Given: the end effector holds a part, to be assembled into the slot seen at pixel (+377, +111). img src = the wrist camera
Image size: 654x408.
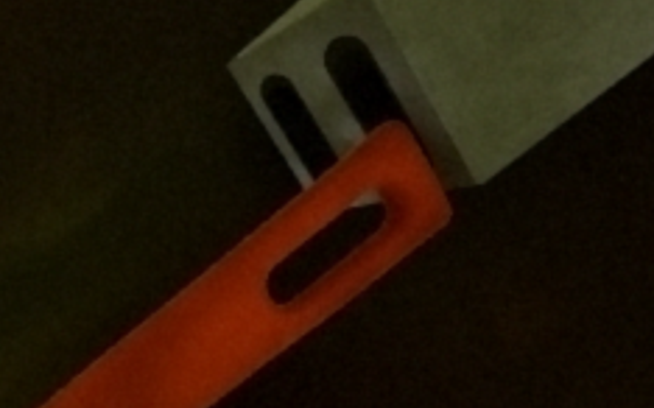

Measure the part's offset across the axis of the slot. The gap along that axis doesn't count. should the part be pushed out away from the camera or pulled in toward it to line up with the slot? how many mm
pushed out away from the camera, 6.5 mm
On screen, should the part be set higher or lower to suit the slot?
higher
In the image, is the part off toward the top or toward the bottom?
Bottom
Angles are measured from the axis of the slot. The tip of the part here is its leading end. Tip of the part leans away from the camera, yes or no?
Yes
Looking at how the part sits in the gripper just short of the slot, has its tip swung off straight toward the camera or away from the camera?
Its tip has swung 8° away from the camera.
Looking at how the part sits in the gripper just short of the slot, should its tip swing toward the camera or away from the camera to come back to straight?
Its tip should swing 8° toward the camera.
